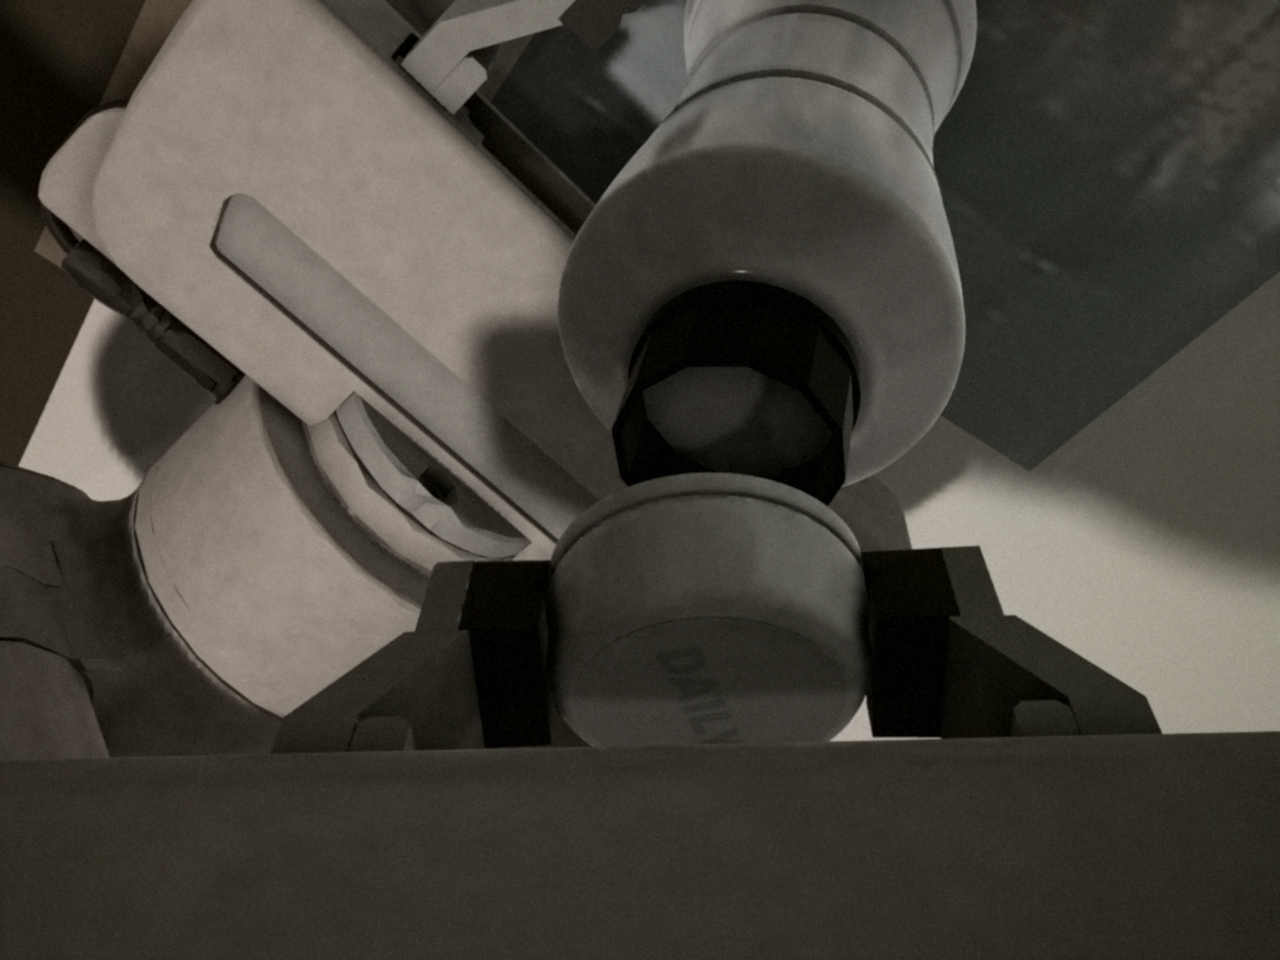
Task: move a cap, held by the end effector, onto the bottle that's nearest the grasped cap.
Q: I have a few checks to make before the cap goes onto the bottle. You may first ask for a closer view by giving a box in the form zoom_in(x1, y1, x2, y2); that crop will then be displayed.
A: zoom_in(480, 200, 1020, 740)
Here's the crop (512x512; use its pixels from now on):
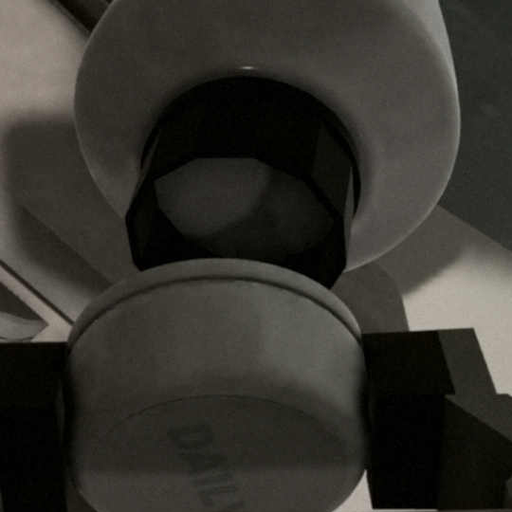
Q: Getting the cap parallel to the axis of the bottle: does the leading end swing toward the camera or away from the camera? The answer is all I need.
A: away
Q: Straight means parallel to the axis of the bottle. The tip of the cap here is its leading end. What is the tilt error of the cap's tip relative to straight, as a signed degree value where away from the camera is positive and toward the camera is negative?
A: -6°
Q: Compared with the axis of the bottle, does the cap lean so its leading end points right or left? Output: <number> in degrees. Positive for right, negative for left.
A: -12
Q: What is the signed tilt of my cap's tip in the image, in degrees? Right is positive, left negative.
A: -12°
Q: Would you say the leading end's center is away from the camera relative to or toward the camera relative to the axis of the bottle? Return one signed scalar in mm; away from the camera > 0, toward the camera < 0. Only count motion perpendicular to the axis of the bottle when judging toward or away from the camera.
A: -2.9
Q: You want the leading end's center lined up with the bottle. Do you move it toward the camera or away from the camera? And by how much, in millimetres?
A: away, 2.9 mm
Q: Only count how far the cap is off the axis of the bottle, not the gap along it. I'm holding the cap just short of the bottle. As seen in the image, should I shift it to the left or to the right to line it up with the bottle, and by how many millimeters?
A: To the left, 0.8 mm
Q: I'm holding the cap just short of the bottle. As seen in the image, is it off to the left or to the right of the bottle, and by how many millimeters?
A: To the right, 0.8 mm
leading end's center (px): [213, 357]
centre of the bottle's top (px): [235, 242]
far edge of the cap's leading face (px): [190, 443]
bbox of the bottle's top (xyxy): [127, 150, 344, 325]
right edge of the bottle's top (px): [345, 267]
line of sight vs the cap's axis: 51 degrees
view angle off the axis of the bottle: 39 degrees
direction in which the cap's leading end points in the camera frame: [0.00, -0.73, 0.68]
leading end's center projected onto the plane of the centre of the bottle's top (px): [243, 228]
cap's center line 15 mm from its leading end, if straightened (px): [195, 437]
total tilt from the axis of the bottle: 13 degrees
